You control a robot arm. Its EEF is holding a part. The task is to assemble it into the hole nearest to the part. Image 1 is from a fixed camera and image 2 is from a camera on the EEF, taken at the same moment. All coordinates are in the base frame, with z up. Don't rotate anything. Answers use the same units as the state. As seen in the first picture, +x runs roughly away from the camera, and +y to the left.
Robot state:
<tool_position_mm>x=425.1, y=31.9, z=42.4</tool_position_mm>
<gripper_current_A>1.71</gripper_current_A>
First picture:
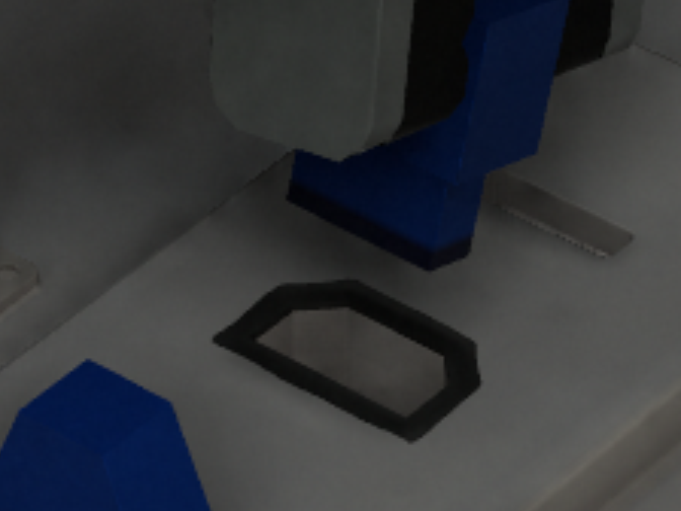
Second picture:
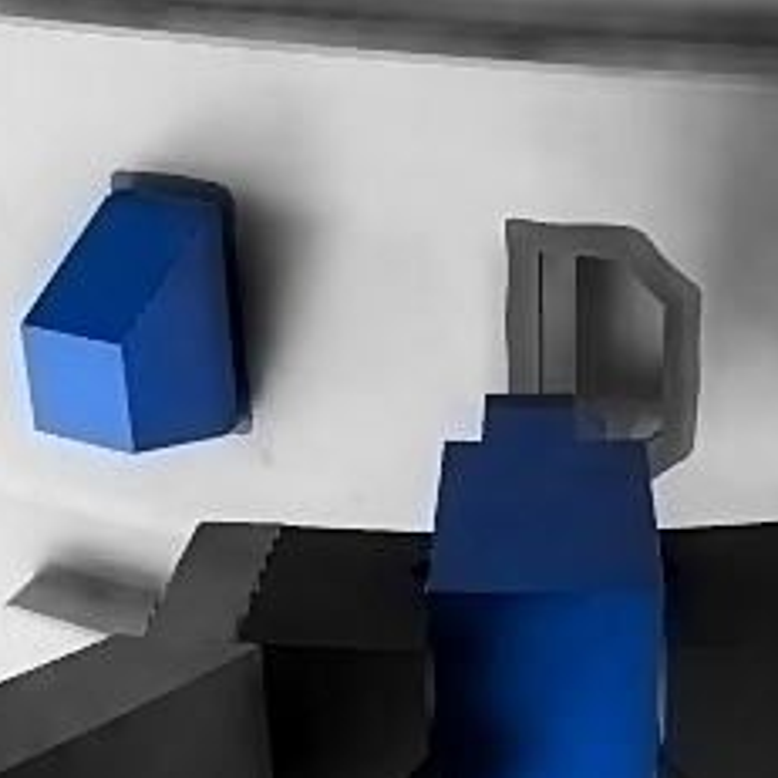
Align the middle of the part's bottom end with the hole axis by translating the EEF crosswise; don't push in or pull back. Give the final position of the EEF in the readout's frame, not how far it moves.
x=426.7, y=33.7, z=42.4

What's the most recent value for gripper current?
1.71 A
